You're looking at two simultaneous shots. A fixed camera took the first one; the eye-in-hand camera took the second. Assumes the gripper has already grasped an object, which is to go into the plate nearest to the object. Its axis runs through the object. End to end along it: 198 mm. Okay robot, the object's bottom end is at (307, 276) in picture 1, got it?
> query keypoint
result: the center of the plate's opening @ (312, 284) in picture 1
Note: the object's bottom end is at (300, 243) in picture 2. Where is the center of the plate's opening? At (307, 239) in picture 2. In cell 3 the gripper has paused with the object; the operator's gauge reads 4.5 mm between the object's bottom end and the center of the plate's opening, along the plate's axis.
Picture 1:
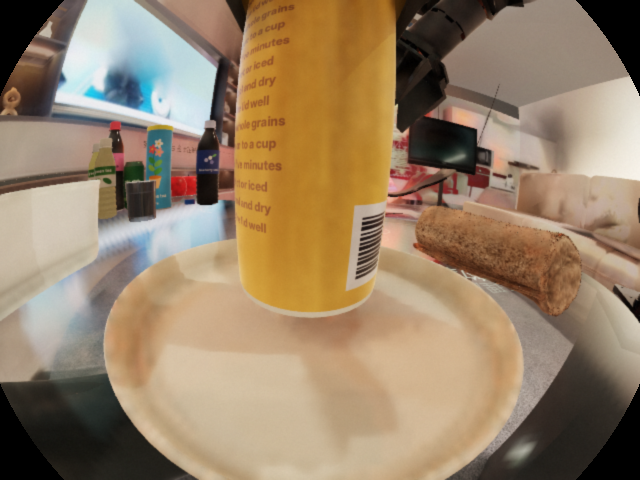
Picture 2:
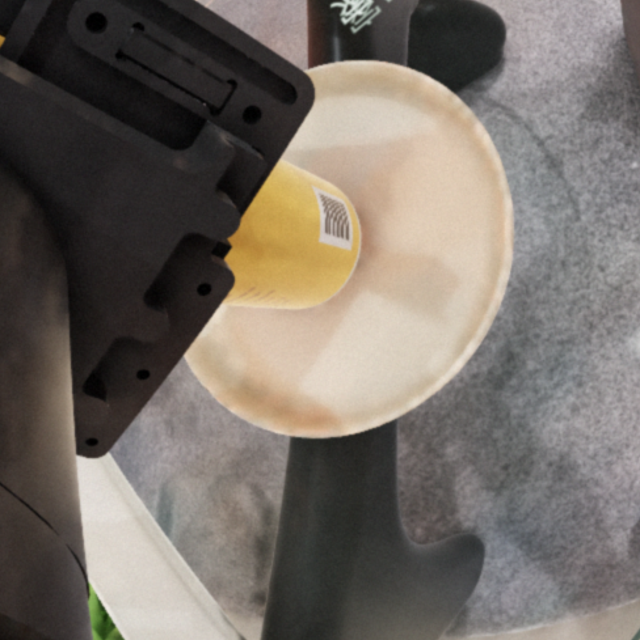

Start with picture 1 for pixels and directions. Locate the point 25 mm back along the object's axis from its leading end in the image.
(309, 228)
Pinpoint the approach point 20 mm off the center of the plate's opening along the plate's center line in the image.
(314, 246)
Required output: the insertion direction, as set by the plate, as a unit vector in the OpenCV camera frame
[-0.06, 0.97, 0.25]
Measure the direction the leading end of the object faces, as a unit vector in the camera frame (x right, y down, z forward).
[-0.05, 0.94, 0.34]
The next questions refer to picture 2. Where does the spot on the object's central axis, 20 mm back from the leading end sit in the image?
(279, 237)
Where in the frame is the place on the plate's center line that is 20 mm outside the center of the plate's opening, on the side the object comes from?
(284, 231)
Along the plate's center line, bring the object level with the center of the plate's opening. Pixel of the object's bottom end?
(305, 244)
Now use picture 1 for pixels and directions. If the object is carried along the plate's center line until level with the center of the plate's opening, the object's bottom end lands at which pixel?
(307, 284)
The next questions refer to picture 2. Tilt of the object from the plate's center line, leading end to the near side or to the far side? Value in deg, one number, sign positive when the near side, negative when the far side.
-4.7
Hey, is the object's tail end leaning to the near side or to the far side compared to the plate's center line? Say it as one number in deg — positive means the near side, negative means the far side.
4.7
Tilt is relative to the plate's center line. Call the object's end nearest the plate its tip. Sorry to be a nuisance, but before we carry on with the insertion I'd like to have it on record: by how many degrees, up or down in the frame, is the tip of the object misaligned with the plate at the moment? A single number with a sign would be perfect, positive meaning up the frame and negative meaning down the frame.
+1.9°
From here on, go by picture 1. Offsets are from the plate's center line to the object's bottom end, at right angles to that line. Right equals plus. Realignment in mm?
2.5 mm
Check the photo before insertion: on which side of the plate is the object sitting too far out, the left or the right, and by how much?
The left, 2.5 mm
